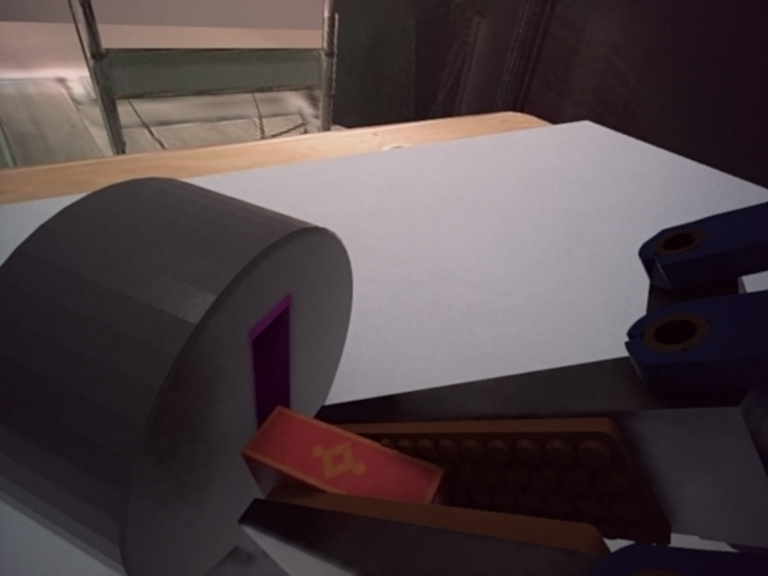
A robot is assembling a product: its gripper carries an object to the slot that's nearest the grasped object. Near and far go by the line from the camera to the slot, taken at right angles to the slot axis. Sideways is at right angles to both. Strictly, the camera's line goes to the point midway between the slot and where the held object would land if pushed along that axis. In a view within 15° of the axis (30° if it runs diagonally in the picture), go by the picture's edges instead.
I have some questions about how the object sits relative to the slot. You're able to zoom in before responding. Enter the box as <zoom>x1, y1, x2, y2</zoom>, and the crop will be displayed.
<zoom>0, 126, 450, 576</zoom>
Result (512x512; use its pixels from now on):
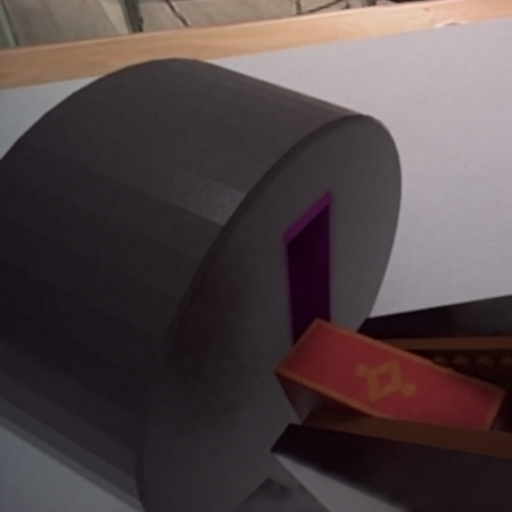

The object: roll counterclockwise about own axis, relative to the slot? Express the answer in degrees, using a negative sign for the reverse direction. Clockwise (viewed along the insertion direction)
+6

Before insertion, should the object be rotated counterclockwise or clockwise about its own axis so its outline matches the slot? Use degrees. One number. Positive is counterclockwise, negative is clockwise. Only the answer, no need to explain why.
-6

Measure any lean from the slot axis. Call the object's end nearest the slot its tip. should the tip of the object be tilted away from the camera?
no

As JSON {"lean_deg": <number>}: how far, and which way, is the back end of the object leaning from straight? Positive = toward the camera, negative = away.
{"lean_deg": 13}

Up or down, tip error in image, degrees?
Down 2°

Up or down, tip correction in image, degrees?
Up 2°

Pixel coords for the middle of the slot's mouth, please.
(312, 311)

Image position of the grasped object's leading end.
(331, 419)

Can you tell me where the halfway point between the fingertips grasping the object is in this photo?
(375, 423)

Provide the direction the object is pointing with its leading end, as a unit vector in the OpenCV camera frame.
[-0.88, -0.18, 0.44]

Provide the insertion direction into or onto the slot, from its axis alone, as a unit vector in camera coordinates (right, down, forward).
[-0.91, -0.32, 0.25]

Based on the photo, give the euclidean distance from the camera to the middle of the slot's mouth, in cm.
10.5 cm

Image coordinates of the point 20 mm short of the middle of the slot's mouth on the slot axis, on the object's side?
(406, 353)

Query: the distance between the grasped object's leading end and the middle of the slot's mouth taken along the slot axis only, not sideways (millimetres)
12.4

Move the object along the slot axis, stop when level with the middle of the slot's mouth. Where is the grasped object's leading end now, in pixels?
(271, 389)

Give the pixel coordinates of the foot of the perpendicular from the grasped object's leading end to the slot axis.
(369, 337)
